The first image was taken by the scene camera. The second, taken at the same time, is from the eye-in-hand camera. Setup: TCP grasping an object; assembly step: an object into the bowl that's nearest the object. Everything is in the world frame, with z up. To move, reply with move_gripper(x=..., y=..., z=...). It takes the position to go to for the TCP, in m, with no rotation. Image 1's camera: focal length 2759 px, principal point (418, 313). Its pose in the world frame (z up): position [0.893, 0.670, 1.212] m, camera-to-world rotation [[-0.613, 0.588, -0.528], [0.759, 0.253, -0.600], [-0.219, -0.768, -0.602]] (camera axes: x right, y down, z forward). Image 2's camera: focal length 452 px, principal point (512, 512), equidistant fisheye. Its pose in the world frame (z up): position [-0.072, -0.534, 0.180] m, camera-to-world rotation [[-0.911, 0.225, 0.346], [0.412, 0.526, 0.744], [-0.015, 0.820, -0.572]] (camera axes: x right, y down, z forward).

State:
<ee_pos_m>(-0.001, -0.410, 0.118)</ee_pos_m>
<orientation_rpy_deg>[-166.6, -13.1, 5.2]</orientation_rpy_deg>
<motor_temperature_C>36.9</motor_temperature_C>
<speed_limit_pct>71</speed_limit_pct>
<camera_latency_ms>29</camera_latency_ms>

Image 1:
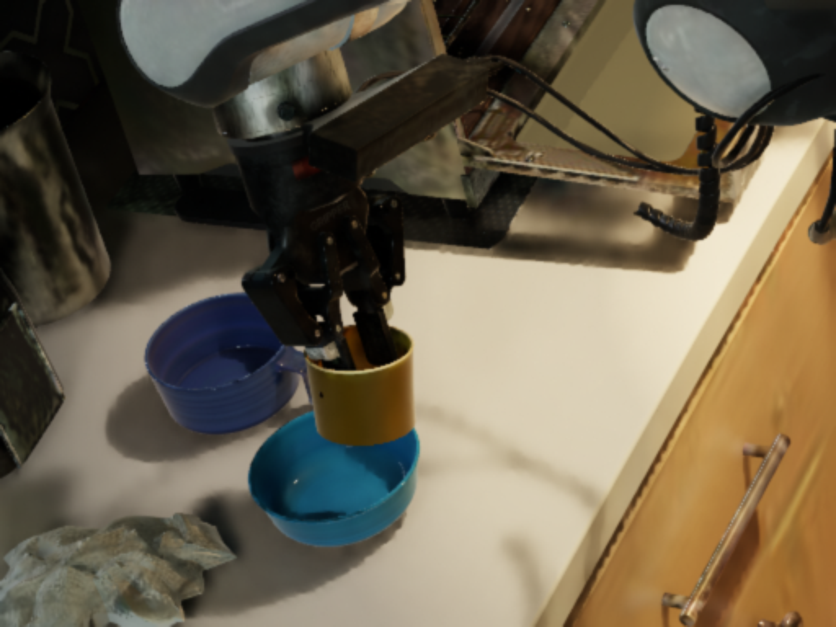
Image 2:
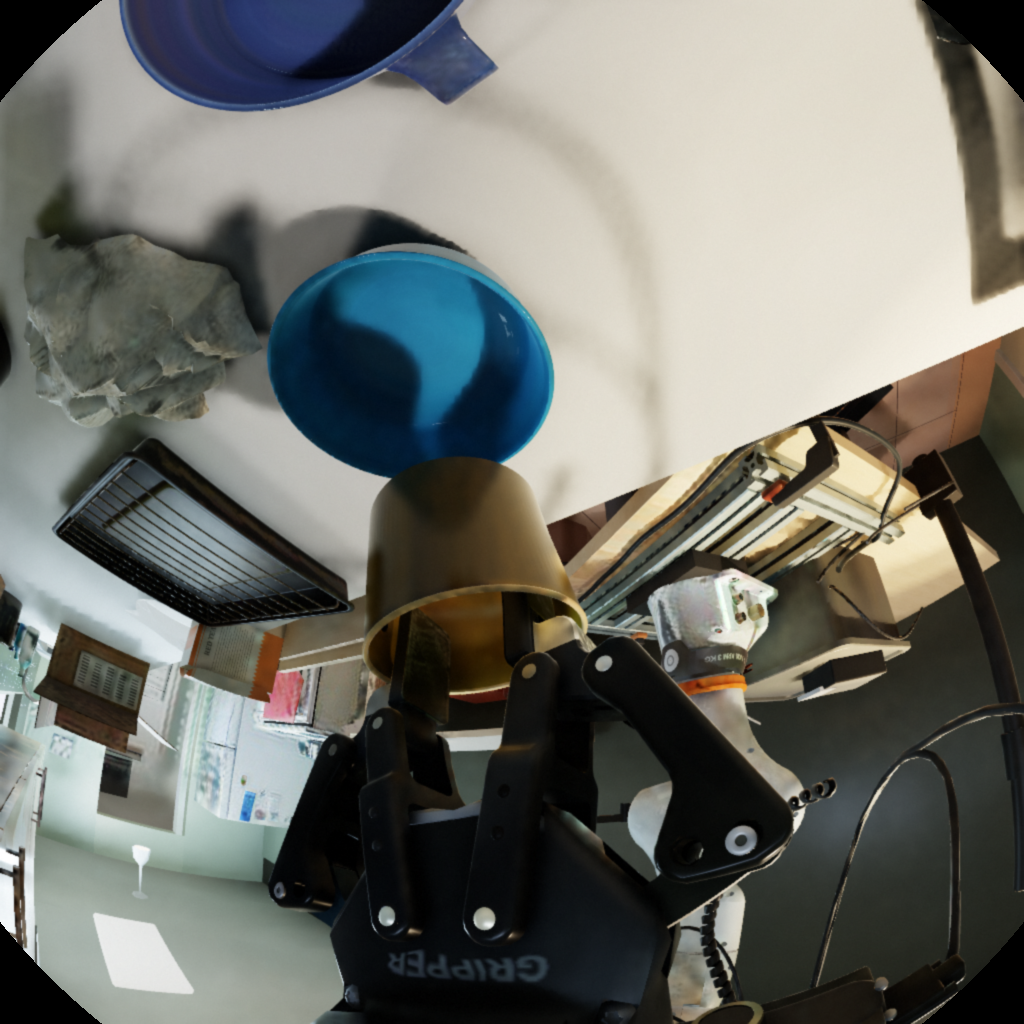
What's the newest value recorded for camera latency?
29 ms
